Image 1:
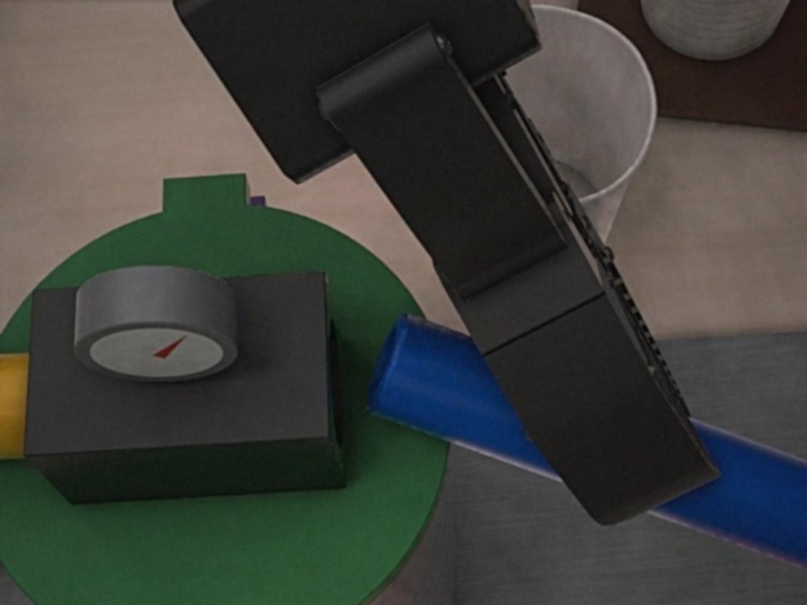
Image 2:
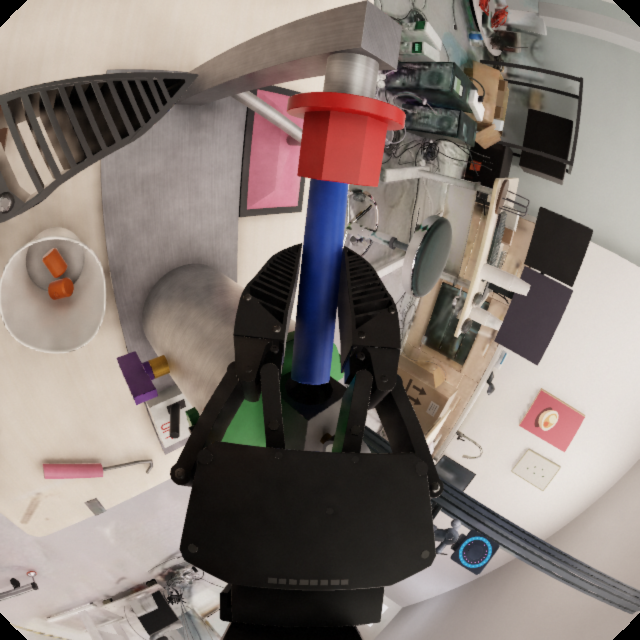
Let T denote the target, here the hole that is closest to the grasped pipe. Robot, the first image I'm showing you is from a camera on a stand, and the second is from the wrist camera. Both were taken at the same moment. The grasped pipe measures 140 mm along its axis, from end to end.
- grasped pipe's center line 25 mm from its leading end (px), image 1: x=487, y=398
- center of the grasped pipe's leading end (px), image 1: x=383, y=360
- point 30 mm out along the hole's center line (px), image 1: x=470, y=374
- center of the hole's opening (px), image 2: x=308, y=387
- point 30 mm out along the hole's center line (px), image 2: x=314, y=349

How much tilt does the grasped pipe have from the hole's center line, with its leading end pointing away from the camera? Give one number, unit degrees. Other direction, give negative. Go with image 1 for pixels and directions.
-12

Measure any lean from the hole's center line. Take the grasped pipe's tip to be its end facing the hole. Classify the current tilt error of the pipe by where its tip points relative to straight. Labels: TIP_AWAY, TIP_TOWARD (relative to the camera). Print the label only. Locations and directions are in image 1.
TIP_TOWARD
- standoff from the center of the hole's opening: 11.0 mm
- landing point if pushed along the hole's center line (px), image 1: x=333, y=364
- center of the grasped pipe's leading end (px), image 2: x=309, y=379

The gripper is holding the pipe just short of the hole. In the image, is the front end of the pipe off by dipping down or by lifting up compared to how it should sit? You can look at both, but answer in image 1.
up
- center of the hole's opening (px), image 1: x=335, y=383

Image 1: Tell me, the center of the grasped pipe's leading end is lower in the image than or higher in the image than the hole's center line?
higher
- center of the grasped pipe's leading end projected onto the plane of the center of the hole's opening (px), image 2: x=307, y=392
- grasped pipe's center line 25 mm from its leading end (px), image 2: x=313, y=337

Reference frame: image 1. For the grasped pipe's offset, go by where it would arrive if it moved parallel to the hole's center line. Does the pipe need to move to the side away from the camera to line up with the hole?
Yes

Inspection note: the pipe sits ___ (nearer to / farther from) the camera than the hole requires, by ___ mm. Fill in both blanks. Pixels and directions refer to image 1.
Nearer to, 1.3 mm
